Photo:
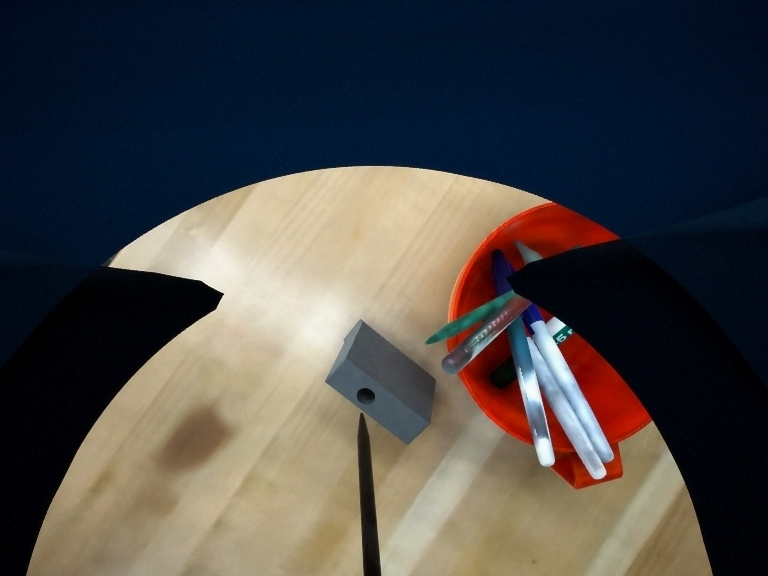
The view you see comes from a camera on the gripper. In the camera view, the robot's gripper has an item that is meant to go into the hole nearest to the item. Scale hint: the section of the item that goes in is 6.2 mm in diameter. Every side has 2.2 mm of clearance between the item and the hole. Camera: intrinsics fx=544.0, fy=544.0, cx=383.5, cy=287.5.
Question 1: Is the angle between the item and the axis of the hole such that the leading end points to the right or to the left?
Left
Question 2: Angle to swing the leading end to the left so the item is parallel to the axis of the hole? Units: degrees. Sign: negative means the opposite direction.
-13
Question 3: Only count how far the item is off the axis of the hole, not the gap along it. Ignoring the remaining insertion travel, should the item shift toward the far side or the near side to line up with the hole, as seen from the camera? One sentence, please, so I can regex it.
It should shift toward the far side.
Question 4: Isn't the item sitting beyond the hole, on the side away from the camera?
No
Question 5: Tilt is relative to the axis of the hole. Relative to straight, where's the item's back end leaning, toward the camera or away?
It's leaning toward the camera.
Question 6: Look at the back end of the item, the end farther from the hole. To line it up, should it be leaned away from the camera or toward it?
Away
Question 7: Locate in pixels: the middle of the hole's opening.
(365, 396)
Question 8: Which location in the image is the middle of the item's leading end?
(361, 413)
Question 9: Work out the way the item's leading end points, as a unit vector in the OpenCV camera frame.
[-0.08, -0.35, 0.93]
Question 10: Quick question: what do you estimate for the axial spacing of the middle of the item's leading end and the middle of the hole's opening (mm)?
21
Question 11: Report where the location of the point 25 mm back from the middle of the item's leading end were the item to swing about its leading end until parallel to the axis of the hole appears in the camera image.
(351, 443)
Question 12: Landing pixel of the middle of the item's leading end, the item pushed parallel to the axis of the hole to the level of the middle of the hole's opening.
(369, 392)
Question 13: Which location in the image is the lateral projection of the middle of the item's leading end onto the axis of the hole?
(358, 418)
